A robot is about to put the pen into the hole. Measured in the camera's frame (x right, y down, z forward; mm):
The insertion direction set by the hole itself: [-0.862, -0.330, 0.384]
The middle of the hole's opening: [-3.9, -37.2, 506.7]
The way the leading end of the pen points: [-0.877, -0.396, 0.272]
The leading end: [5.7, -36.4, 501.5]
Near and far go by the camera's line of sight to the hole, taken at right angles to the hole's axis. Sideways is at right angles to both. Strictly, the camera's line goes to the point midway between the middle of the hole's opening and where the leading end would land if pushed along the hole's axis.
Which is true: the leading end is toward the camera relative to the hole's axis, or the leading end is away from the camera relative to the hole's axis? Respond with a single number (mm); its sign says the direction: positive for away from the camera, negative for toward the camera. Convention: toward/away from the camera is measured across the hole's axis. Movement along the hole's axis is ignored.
-1
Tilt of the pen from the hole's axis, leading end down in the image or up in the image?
Up
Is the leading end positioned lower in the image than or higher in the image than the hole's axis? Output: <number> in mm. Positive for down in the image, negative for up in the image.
-3
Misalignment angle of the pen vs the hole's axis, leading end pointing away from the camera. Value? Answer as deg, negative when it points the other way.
-7
